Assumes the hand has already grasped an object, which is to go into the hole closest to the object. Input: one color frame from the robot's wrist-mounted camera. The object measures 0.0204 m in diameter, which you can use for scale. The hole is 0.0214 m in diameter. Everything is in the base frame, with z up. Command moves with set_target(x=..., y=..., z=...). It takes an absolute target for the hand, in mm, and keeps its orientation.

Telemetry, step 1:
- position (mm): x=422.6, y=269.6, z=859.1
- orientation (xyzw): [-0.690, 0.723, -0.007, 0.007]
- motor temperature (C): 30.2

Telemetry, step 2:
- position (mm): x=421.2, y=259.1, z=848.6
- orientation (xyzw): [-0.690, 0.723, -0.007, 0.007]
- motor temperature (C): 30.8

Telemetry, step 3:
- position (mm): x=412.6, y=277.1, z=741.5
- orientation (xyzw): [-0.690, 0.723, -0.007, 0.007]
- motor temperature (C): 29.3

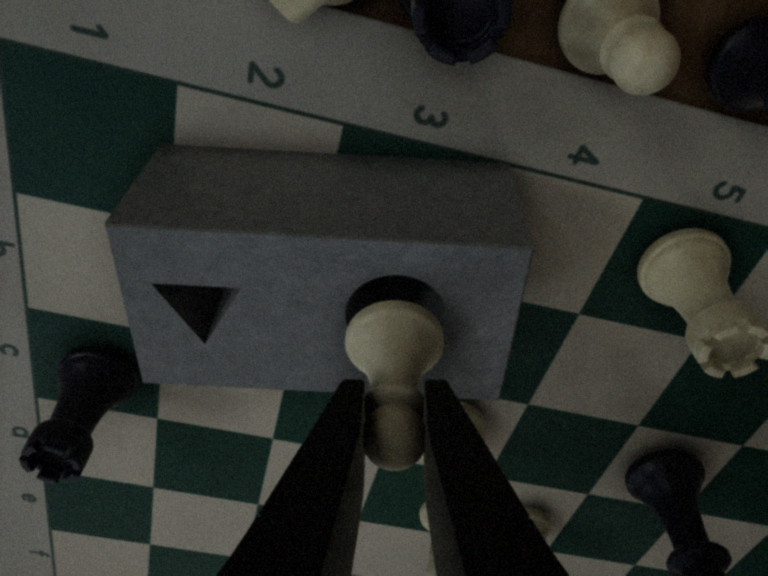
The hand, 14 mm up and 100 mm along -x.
set_target(x=312.6, y=277.1, z=755.5)
